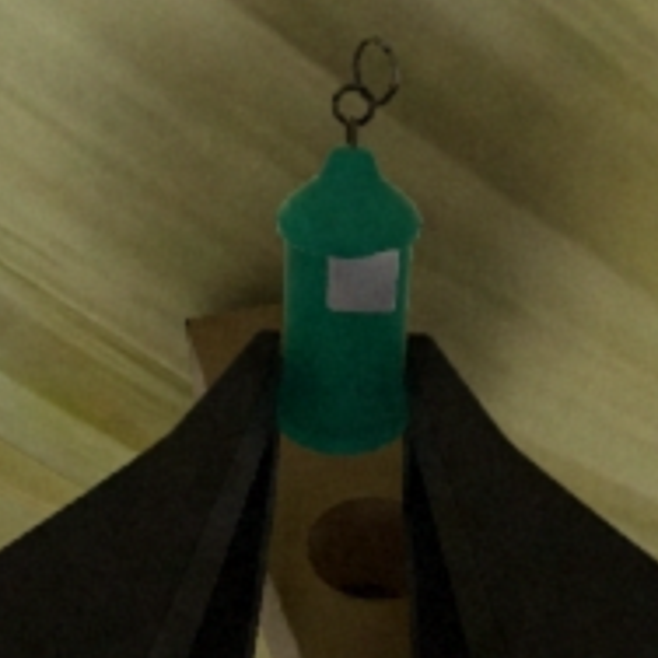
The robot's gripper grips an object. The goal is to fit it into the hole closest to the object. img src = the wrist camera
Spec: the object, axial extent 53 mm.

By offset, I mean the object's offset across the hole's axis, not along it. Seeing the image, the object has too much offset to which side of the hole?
The left
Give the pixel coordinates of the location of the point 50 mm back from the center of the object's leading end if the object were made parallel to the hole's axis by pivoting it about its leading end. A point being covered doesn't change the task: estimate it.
[355, 84]
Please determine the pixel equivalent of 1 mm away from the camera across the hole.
4.6
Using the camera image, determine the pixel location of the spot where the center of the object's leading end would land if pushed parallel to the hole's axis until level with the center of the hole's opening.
[335, 548]
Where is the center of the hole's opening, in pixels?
[374, 547]
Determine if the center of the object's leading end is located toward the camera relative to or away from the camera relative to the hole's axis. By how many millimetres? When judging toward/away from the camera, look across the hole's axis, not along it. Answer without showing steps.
toward, 0.8 mm
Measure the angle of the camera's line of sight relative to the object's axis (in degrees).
52°
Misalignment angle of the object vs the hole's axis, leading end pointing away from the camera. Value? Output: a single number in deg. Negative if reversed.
-8
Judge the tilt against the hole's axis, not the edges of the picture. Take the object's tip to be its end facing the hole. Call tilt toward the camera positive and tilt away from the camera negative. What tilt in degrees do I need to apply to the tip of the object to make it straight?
-8°
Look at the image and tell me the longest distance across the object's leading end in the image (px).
136 px
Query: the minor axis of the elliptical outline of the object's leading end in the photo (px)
81 px
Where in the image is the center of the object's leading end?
[341, 414]
